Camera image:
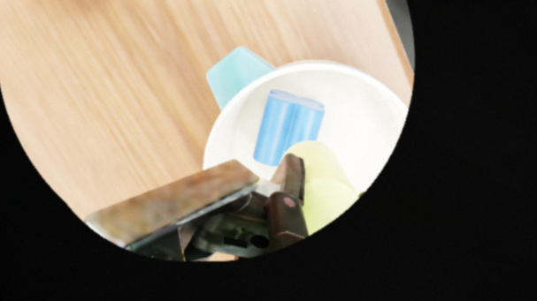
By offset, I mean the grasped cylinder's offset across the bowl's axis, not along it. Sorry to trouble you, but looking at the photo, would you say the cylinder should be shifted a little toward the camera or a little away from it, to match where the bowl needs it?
away

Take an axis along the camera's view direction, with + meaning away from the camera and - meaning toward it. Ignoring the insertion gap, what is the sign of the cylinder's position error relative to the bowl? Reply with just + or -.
-

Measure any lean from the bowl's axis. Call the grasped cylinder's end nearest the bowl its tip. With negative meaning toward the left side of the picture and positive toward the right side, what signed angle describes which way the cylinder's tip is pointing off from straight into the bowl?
-5°

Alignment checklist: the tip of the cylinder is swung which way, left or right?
left

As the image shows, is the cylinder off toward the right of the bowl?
No
